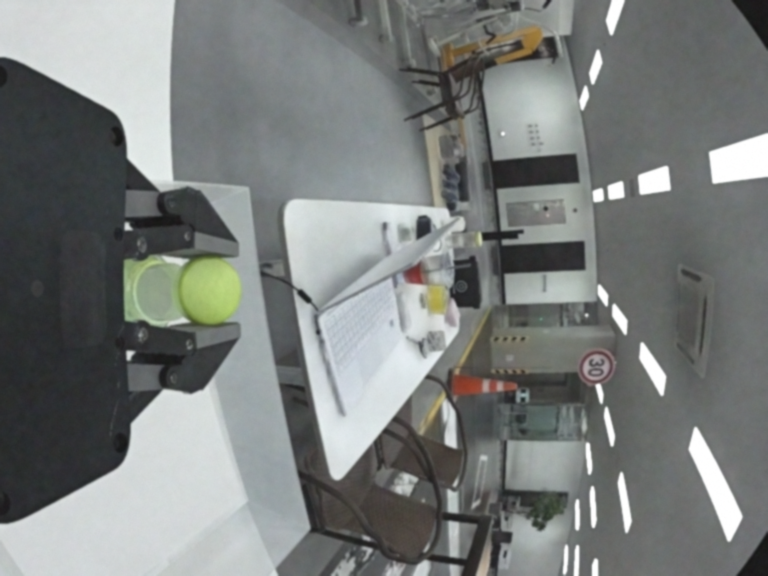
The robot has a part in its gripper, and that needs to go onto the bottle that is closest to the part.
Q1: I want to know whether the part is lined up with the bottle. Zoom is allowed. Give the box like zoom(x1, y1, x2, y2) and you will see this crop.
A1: zoom(100, 230, 250, 380)
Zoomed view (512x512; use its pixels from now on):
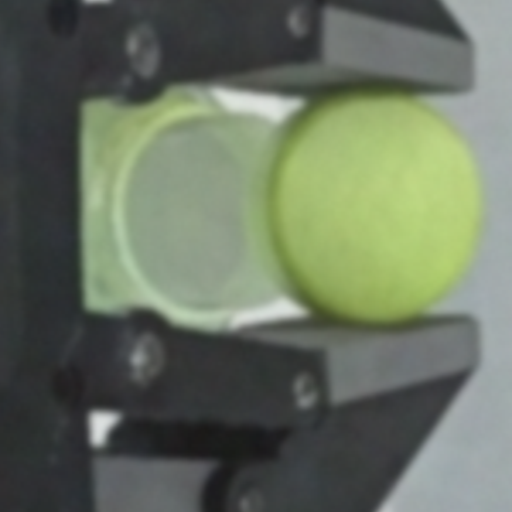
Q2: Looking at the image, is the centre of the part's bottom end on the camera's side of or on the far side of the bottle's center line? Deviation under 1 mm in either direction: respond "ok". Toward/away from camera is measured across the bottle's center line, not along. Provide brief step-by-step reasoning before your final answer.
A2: Leading end at (351, 207), bottle at (245, 211)
Gap along the axis ≈ 8.0 mm
Pushed straight on, it lands at (315, 209)
Its miss has a component of 70.3 px away from the camera
Scale that way ≈ 5.88 px/mm
Offset = 70.3 / 5.88 = 12.0 mm
So: Far side
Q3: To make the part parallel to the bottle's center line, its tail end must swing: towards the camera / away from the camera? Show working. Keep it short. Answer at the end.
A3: Leading end at (351, 207)
10 mm back along its center line: (375, 206)
If it were straight, that would be at (399, 204)
The difference has a component of 20.9 px towards the camera
At about 5.89 px/mm, that's 20.9 / 5.89 = 3.5 mm
Its tail end leans asin(3.5 / 10) = 20° that way, so its leading end points away from the camera
So: Away
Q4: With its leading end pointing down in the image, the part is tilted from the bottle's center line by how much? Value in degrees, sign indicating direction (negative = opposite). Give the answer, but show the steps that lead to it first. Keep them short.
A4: Leading end at (351, 207)
10 mm back along its center line: (375, 206)
If it were straight, that would be at (399, 204)
The difference has a component of 0.4 px down in the image
At about 8.01 px/mm, that's 0.4 / 8.01 = 0.0 mm
Its tail end leans asin(0.0 / 10) = 0° that way
So: 0
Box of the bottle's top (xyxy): [163, 113, 321, 309]
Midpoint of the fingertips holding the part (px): (388, 207)
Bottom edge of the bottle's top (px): (252, 311)
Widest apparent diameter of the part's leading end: 229 px
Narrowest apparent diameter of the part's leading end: 209 px
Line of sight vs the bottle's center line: 34 degrees
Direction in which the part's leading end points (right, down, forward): [-0.72, 0.02, 0.70]
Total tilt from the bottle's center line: 21 degrees
